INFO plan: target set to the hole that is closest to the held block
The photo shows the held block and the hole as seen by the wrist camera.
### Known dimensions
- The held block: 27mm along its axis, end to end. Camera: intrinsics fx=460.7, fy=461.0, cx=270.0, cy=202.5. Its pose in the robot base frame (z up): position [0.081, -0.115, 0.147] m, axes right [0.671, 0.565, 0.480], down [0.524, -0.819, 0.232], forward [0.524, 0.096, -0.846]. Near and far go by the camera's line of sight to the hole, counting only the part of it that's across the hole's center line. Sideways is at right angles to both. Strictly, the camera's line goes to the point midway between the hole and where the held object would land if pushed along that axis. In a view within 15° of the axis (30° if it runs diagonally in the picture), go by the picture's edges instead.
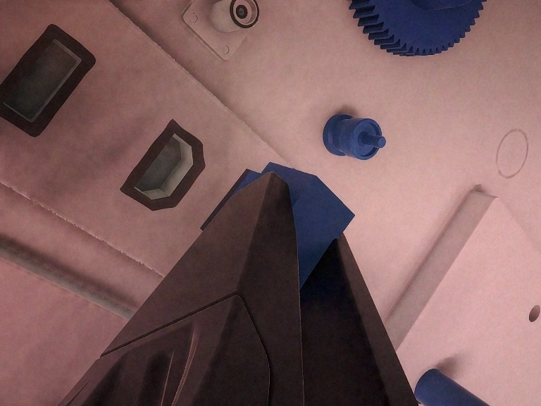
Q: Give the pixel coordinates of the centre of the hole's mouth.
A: [168, 170]
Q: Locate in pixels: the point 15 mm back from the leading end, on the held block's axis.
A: [268, 225]
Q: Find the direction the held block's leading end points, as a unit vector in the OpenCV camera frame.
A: [-0.49, -0.21, 0.85]
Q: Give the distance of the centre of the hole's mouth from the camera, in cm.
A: 13.0 cm
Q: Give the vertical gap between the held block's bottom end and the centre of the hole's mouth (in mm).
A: 33.1
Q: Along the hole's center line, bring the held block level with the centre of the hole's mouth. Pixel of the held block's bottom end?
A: [187, 180]
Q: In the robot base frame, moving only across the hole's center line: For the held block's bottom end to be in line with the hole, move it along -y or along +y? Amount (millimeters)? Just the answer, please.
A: 0.8 mm -y
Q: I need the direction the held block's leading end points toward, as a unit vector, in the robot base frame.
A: [0.01, -0.02, -1.00]
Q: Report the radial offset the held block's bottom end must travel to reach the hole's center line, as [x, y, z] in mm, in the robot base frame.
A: [-6.0, -0.8, 0.0]
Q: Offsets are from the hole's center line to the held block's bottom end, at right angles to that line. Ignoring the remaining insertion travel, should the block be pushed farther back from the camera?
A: No.
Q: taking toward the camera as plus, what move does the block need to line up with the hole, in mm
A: +6.1 mm
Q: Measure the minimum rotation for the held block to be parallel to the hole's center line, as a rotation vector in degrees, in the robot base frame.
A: [1, 0, 0]
